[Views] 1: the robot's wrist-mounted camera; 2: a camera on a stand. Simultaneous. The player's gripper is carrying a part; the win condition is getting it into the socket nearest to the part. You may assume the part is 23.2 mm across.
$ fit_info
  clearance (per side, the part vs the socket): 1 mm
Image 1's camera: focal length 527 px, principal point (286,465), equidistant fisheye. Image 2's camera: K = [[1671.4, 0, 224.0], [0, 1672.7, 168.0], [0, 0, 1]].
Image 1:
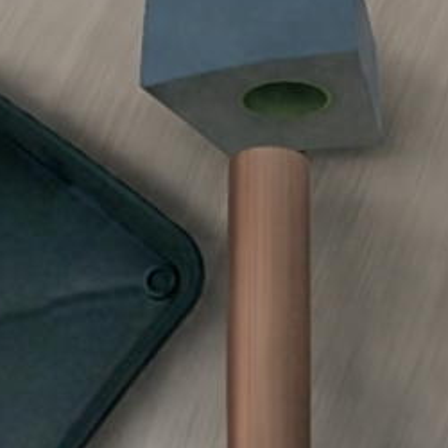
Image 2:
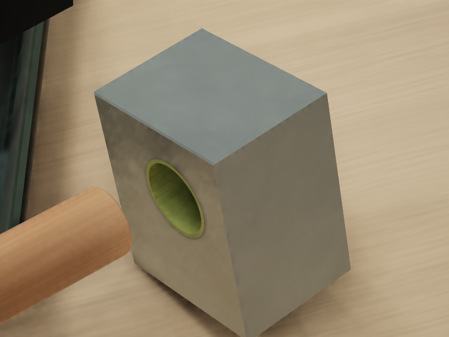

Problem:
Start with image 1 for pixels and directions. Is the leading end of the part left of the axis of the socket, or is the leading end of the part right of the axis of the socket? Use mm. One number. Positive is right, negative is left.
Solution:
-5.0
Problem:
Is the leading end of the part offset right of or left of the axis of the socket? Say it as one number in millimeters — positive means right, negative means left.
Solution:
-5.0
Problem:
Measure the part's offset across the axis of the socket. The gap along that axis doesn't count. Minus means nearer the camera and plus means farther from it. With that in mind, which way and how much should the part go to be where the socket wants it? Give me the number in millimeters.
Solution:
+1.9 mm
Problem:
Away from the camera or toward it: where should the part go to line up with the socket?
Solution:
Away from it
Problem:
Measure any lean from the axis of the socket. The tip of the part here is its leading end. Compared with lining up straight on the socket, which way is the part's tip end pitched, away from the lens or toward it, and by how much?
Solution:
Away from the lens, 5°
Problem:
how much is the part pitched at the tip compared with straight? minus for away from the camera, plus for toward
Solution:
-5°
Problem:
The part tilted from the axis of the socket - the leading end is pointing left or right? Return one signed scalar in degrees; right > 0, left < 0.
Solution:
1
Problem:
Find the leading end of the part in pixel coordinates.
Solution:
(269,161)
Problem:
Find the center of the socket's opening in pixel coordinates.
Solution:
(284,100)
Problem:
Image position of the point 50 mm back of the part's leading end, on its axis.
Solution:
(268,327)
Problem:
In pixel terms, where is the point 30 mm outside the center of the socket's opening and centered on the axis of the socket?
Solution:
(287,189)
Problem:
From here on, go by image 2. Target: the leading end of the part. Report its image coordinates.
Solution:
(110,219)
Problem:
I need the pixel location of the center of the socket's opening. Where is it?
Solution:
(174,198)
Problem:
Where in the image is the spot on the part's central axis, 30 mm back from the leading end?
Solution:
(29,263)
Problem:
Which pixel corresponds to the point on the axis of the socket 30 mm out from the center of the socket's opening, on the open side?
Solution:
(98,247)
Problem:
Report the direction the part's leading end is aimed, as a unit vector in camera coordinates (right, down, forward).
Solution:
[0.76, -0.41, 0.50]
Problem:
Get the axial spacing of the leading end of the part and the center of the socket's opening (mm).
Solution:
21.6 mm
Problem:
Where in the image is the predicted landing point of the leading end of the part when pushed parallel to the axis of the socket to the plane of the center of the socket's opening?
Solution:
(164,185)
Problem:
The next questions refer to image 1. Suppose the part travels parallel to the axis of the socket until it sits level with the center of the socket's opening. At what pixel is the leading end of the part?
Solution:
(268,97)
